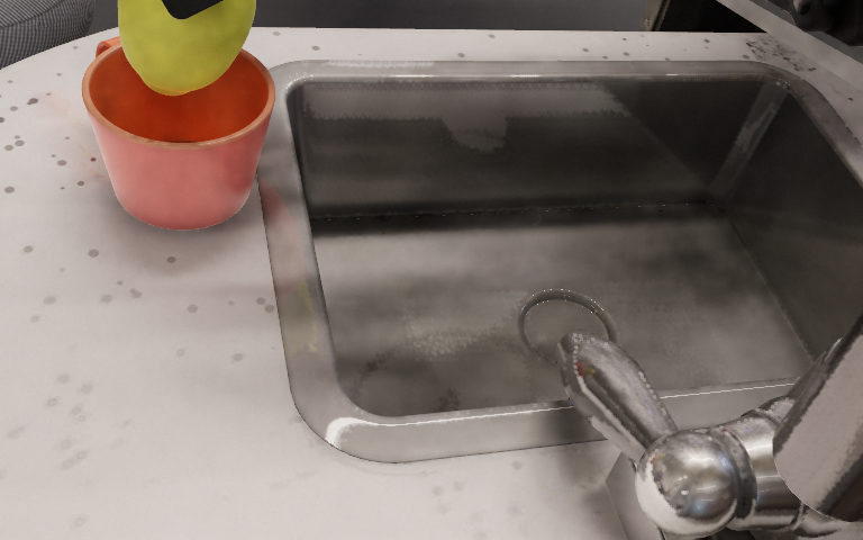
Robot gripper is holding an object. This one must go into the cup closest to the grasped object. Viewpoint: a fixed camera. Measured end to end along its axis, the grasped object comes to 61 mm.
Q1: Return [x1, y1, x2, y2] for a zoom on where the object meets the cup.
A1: [0, 0, 360, 360]
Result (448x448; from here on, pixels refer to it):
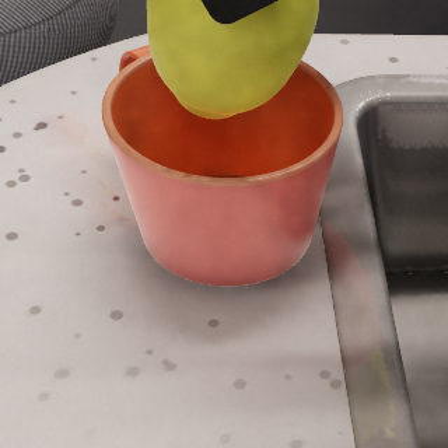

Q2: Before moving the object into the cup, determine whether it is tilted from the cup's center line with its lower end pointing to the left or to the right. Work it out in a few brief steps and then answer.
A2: Lower end at (206,106)
20 mm back along its center line: (222,40)
If it were straight, that would be at (203,36)
The difference has a component of 18.4 px to the right
At about 4.41 px/mm, that's 18.4 / 4.41 = 4.2 mm
Its rear end leans asin(4.2 / 20) = 12° that way, so its lower end points to the left
Answer: Left

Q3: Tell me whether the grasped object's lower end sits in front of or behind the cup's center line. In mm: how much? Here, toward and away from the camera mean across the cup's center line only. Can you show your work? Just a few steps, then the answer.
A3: Lower end at (206,106), cup at (225,106)
Gap along the axis ≈ 0.6 mm
Pushed straight in, it lands at (206,108)
Its miss has a component of 2.0 px toward the viewer
Scale that way ≈ 2.48 px/mm
Offset = 2.0 / 2.48 = 0.8 mm
Answer: In front, 0.8 mm
